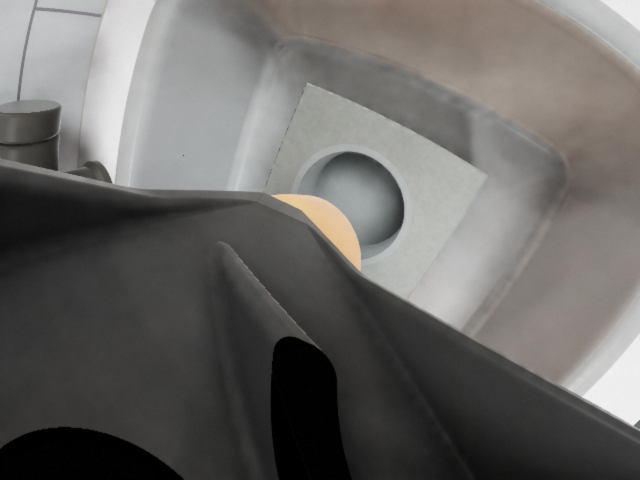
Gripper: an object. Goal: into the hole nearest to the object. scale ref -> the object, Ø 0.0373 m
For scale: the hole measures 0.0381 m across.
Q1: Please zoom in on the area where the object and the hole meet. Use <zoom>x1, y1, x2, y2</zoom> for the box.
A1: <zoom>230, 100, 510, 380</zoom>
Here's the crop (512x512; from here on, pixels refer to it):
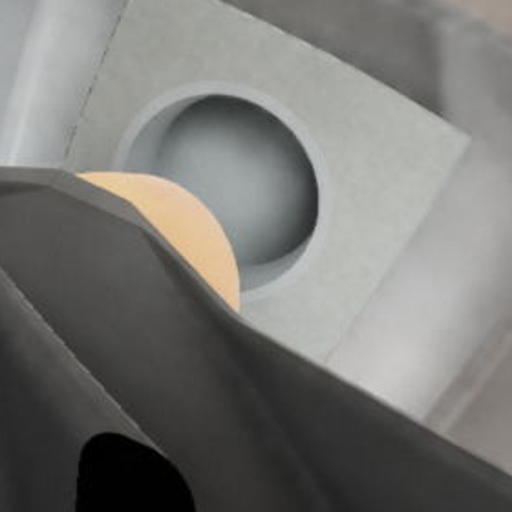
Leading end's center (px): (135,285)
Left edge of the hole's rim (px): (121,189)
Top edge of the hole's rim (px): (217,93)
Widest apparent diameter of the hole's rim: 205 px
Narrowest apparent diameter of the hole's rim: 190 px
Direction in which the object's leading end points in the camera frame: [0.43, -0.11, 0.89]
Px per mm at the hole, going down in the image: 5.3
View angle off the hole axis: 21 deg
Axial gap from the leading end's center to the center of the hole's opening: 18 mm
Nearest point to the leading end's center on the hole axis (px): (182,222)
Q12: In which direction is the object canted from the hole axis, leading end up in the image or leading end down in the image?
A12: Down
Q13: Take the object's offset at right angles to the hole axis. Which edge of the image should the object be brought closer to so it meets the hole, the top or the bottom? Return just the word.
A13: top
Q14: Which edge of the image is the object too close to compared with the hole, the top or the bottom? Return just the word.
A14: bottom
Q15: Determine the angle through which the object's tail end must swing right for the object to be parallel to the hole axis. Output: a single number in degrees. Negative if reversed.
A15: 4
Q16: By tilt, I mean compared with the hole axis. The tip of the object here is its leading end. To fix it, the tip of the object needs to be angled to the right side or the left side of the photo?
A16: It needs to be angled to the left side.
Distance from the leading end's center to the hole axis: 14 mm
